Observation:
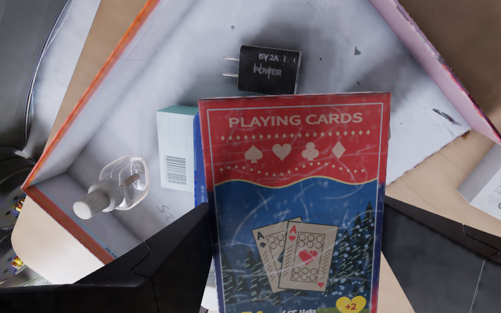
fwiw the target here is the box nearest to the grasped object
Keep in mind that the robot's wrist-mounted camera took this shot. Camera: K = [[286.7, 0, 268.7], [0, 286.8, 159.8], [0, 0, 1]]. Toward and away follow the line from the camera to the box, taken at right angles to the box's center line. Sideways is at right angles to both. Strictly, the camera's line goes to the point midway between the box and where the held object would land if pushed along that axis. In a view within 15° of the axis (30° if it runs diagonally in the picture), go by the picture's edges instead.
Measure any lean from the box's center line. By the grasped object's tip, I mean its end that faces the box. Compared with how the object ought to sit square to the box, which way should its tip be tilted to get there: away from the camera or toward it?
Toward it

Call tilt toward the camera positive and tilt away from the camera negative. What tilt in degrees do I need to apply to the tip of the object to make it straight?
+11°

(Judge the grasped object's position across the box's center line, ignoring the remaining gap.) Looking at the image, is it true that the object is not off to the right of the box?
No

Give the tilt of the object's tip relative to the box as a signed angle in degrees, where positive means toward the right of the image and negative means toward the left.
-8°

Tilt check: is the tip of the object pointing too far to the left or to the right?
left

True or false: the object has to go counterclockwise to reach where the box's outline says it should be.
False.

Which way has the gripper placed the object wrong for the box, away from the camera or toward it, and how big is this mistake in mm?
Toward the camera, 48.0 mm.

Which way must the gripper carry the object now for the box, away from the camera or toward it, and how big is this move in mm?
Away from the camera, 48.0 mm.
